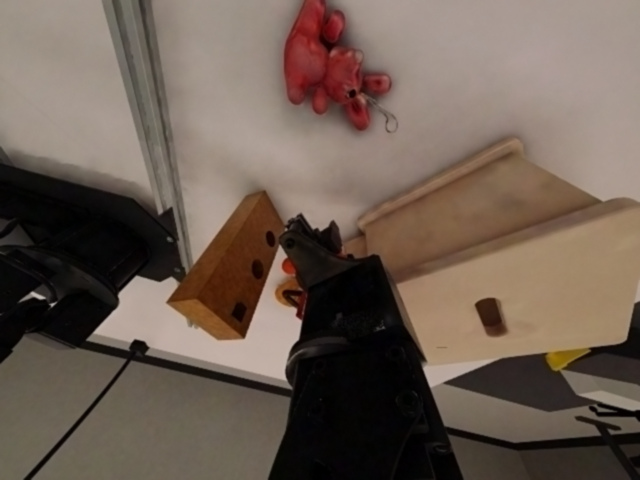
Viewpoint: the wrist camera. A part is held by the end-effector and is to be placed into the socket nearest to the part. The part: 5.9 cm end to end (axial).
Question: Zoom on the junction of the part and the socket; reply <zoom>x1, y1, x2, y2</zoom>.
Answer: <zoom>230, 220, 330, 320</zoom>
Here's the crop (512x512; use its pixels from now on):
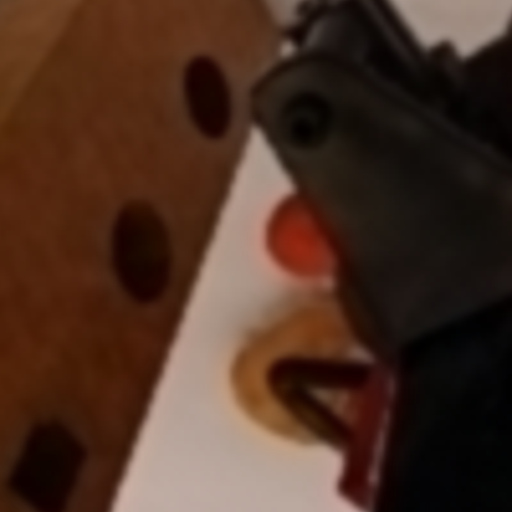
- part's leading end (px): [270, 247]
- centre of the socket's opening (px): [142, 251]
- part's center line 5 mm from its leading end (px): [294, 239]
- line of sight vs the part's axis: 62 degrees
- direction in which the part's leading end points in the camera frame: [-0.91, 0.33, 0.27]
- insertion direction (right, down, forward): [-0.94, 0.18, 0.29]
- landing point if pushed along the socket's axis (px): [153, 266]
